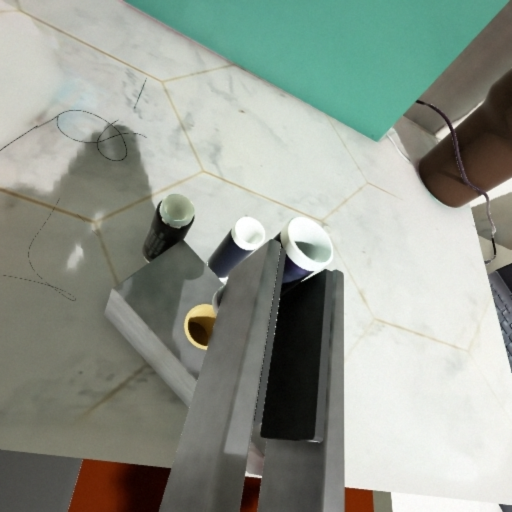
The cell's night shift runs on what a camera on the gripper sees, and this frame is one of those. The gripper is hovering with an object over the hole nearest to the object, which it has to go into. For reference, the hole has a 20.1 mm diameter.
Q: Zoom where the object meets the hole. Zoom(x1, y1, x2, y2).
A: zoom(130, 190, 340, 400)
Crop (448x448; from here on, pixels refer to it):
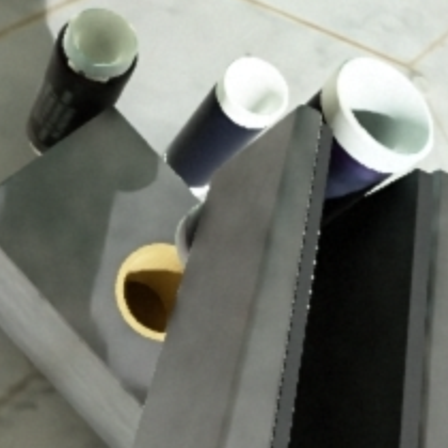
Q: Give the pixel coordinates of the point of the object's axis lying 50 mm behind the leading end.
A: (359, 129)
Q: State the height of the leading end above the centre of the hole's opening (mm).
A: 29.9 mm
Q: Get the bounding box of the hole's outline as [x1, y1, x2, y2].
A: [123, 250, 203, 333]
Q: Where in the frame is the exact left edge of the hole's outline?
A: (123, 285)
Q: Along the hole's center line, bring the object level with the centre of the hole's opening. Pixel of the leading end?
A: (169, 287)
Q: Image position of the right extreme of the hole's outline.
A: (203, 296)
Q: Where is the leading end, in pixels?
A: (216, 249)
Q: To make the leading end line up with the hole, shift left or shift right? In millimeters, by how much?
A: left, 1.3 mm
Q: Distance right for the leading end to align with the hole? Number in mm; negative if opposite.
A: -1.3
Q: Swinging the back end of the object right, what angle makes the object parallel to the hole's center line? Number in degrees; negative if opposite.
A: -5
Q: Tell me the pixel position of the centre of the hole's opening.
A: (164, 290)
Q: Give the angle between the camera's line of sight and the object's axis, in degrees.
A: 37°
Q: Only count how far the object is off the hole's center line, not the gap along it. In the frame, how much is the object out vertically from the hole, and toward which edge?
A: 1.1 mm, toward the top edge
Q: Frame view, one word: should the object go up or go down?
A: down
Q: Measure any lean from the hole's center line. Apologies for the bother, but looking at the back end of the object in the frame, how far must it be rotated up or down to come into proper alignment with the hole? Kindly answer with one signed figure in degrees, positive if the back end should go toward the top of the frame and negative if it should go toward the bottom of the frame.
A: -7°
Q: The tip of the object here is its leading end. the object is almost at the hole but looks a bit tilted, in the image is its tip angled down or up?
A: its tip is angled down.
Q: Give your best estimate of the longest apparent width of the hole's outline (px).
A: 84 px
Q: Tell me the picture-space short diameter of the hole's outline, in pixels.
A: 78 px
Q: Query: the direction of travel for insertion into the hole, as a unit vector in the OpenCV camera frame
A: [-0.44, 0.42, 0.80]
